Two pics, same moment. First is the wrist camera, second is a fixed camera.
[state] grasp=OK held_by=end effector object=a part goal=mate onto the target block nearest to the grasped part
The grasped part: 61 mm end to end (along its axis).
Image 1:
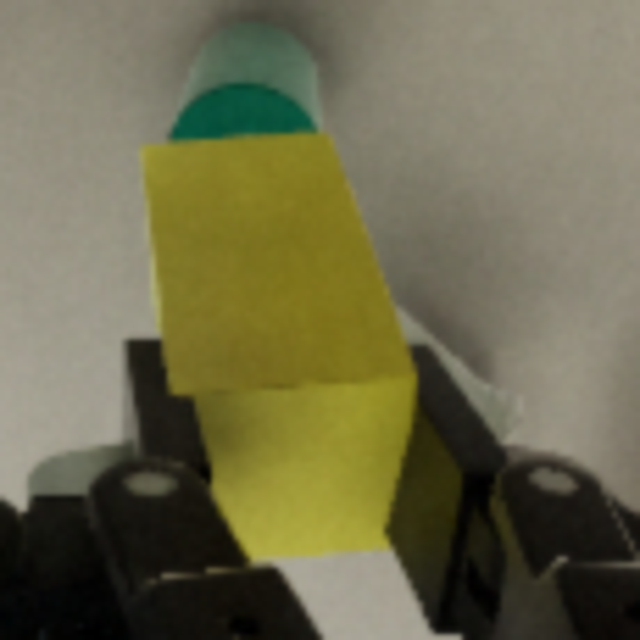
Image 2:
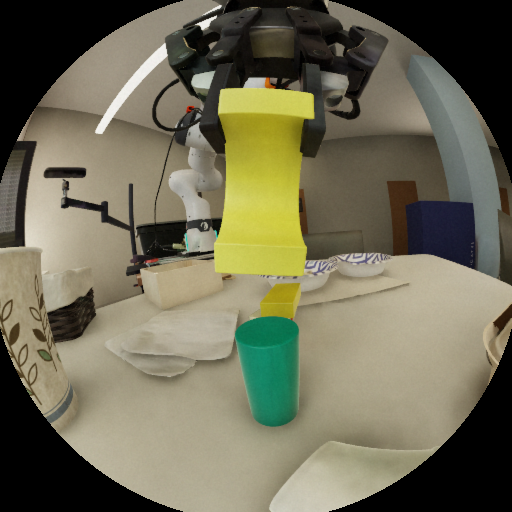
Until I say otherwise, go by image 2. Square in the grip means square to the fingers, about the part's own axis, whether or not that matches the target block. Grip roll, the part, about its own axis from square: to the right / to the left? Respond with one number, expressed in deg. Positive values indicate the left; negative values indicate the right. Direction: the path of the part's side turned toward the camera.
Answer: -7
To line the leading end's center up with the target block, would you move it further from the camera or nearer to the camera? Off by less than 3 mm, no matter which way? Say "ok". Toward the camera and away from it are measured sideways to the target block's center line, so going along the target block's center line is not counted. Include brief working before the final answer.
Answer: Image 2: leading end at [259, 260], target block at [266, 329]
Image 1: leading end at [238, 216], target block at [244, 159]
Let g be the gap along the axis, d the offset away from image 2's camera, and s the offset to the right in image 2
s ≈ 0.0 mm
In image 2 it looks 26.7 mm out along the axis: 0.87 g + 0.49 d = 26.7
In image 1 it looks 9.1 mm out along the axis: 0.29 g - 0.94 d - 0.16 s = 9.1
Solving: g = 30.8 mm, d = -0.2 mm
Final answer: ok
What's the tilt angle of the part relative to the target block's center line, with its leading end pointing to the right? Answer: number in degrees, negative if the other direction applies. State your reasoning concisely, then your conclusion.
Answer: Leading end at [259, 260]
50 mm back along its center line: [264, 131]
If it were straight, that would be at [246, 142]
The difference has a component of 18.2 px to the right
At about 2.54 px/mm, that's 18.2 / 2.54 = 7.2 mm
Its tail end leans asin(7.2 / 50) = 8° that way, so its leading end points to the left
Final answer: -8
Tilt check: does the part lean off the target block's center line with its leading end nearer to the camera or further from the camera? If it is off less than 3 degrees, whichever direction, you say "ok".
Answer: Further
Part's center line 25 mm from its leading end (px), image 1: [258, 307]
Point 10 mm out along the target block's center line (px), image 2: [264, 308]
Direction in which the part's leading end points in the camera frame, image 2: [-0.04, 0.95, 0.32]
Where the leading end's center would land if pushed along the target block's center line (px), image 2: [266, 329]
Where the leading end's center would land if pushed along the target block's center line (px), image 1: [244, 160]
